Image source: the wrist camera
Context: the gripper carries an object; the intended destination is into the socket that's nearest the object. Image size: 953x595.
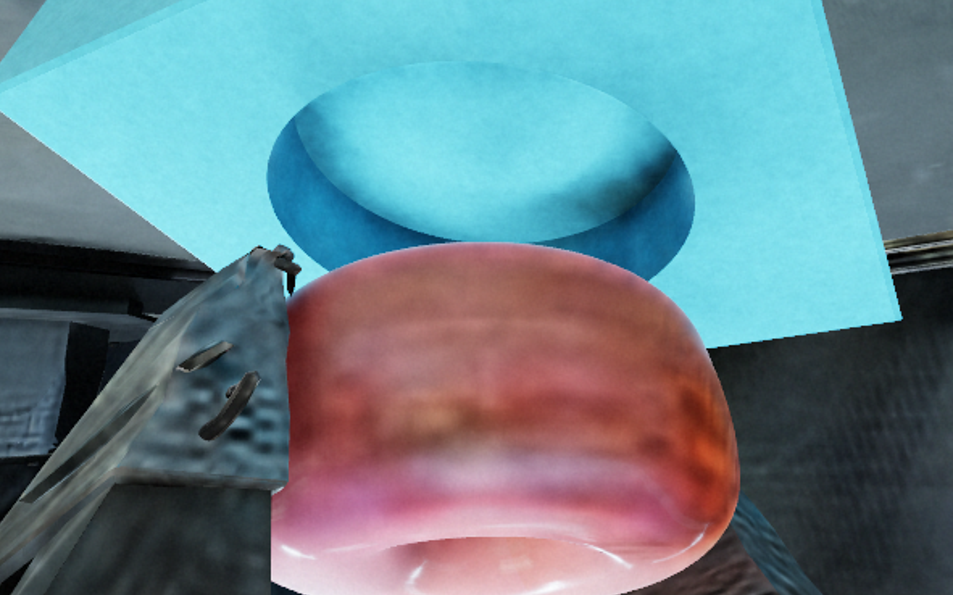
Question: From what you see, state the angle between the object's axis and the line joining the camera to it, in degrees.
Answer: 64 degrees
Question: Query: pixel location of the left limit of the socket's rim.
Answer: (269, 196)
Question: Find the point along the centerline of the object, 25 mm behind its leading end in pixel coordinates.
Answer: (478, 558)
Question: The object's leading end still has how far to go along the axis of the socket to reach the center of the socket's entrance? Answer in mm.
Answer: 20.0 mm
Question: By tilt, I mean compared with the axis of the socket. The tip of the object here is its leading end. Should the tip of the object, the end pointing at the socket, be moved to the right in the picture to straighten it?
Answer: Yes
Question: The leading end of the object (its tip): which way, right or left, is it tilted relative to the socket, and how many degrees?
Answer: Left, 6°
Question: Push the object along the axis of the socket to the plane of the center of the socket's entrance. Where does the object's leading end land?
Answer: (482, 216)
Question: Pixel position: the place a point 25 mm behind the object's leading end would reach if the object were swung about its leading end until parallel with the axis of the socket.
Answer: (452, 557)
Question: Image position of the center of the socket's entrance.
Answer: (476, 216)
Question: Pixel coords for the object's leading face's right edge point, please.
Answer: (666, 340)
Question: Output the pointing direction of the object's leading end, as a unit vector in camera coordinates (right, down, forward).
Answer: [-0.02, -0.74, 0.68]
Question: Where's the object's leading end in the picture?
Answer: (471, 341)
